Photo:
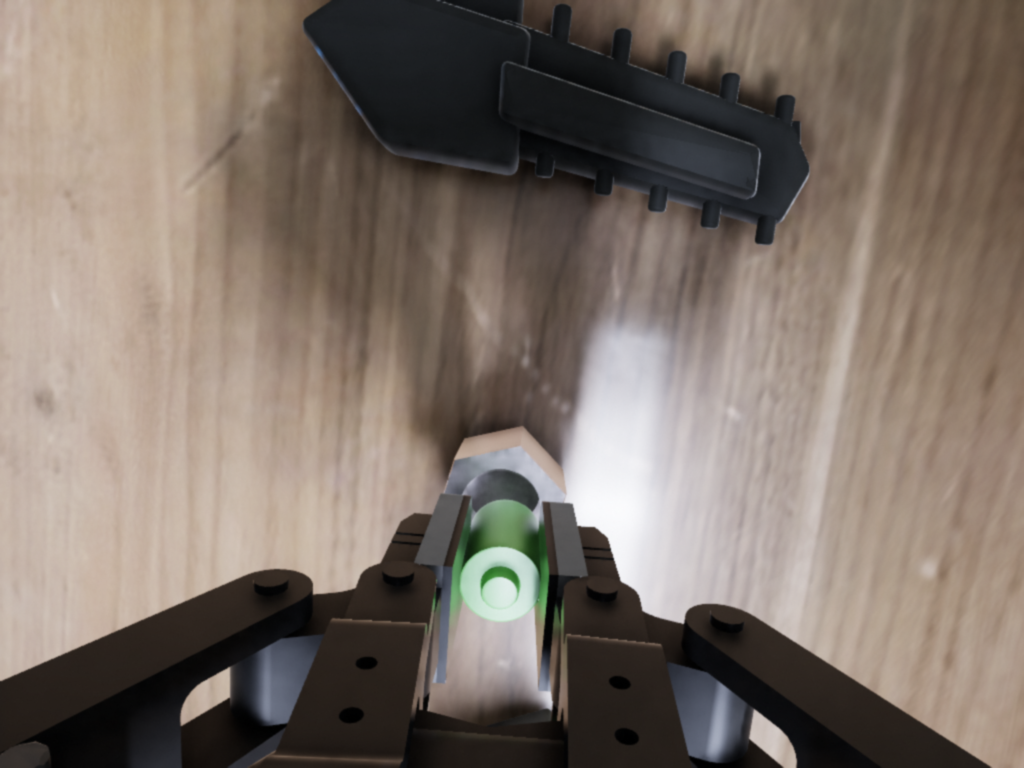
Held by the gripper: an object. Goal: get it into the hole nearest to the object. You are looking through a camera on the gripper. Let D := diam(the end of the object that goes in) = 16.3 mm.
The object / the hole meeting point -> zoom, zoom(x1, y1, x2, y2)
zoom(400, 420, 640, 660)
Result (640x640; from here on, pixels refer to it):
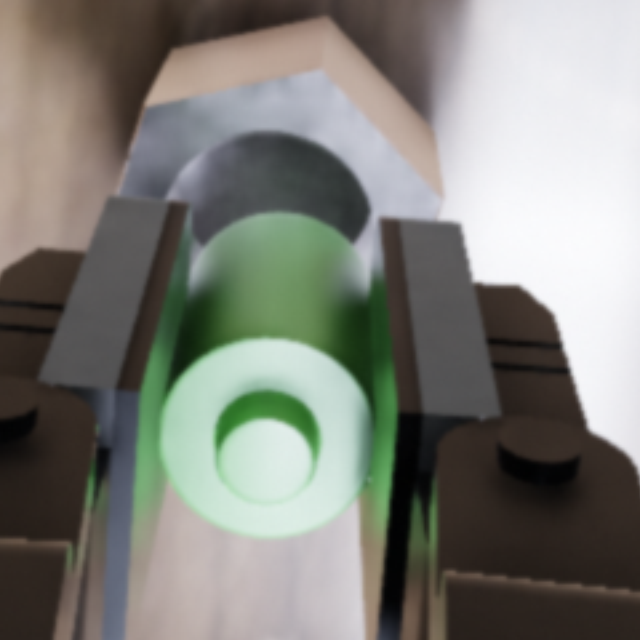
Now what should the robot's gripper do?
Tilt the object's back end 6° closer to the camera, pivoting on its leading end. Shift the object 2 mm left and 4 mm closer to the camera. Then slide it straight in.
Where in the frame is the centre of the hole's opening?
(267, 236)
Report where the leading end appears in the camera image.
(280, 298)
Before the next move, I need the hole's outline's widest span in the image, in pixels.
216
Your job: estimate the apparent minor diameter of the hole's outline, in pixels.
207
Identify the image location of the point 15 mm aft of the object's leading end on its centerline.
(273, 379)
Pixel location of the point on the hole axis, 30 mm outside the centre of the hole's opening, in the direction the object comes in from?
(246, 357)
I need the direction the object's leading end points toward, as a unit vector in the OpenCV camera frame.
[0.03, -0.22, 0.98]
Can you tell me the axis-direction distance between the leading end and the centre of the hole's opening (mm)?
4
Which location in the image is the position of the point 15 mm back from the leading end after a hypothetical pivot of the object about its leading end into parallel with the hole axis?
(271, 361)
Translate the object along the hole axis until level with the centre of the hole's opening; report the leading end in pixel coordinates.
(282, 284)
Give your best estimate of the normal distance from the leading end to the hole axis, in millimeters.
5
